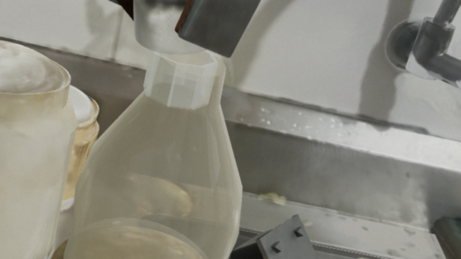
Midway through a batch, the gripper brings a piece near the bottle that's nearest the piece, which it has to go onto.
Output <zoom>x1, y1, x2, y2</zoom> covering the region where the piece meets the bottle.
<zoom>80, 0, 250, 170</zoom>
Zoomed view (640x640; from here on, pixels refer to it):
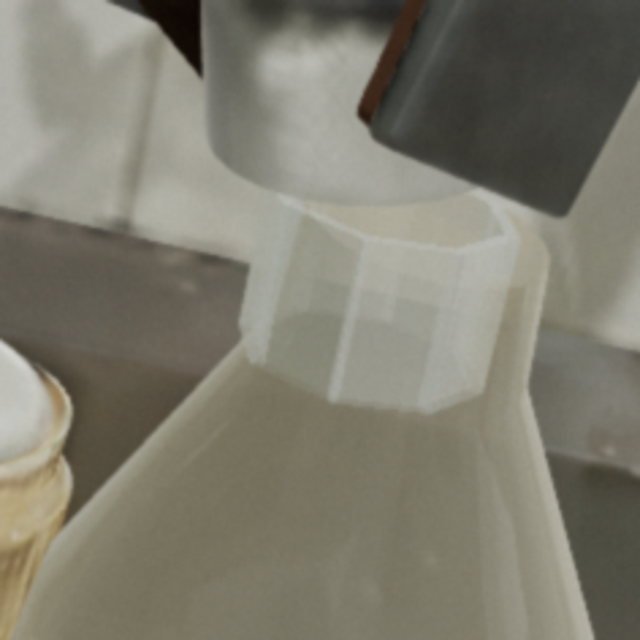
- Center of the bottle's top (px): (395, 202)
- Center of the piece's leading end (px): (366, 128)
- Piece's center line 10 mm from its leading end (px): (367, 29)
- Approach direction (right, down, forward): [-0.24, 0.88, 0.40]
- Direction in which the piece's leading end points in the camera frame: [-0.05, 0.81, 0.58]
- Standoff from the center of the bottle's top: 6 mm
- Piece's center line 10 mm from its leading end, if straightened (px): (389, 25)
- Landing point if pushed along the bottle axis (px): (352, 192)
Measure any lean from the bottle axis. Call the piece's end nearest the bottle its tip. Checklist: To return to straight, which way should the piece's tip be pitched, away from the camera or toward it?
The tip should be pitched 11° toward the camera.
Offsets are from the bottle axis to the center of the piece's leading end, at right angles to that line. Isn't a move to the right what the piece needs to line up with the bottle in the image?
Yes
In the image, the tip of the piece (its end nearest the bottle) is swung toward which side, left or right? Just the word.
right
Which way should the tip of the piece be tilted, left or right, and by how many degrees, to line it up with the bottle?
Left, 11 degrees
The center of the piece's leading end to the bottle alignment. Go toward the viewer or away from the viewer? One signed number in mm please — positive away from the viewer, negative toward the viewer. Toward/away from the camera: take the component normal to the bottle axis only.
0
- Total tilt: 15 degrees
